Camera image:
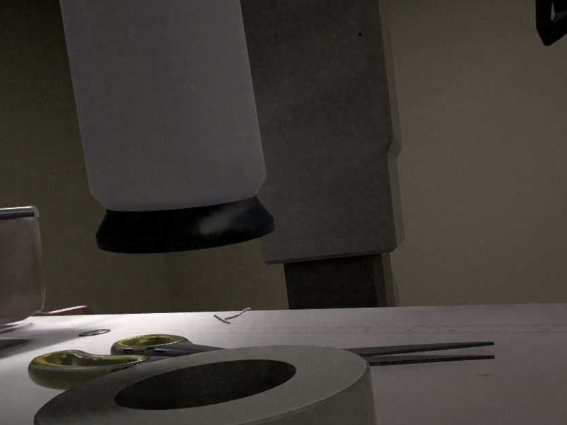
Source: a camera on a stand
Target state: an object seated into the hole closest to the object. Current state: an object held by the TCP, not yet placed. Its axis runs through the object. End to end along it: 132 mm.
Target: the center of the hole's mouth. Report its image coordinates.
(207, 381)

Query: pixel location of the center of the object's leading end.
(188, 235)

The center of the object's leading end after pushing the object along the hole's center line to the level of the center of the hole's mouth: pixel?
(207, 381)

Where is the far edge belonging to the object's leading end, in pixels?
(186, 223)

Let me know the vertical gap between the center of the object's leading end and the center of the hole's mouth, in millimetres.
37 mm

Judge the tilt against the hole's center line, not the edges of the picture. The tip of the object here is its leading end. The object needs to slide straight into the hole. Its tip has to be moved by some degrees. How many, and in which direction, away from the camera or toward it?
8.0 degrees, toward the camera.

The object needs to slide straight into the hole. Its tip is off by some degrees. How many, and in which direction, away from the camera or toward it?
8.0 degrees, away from the camera.

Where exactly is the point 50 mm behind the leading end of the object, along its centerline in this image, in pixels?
(164, 24)

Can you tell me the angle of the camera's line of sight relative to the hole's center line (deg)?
76.9°

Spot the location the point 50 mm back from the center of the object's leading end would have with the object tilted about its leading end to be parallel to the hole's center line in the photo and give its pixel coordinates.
(160, 31)
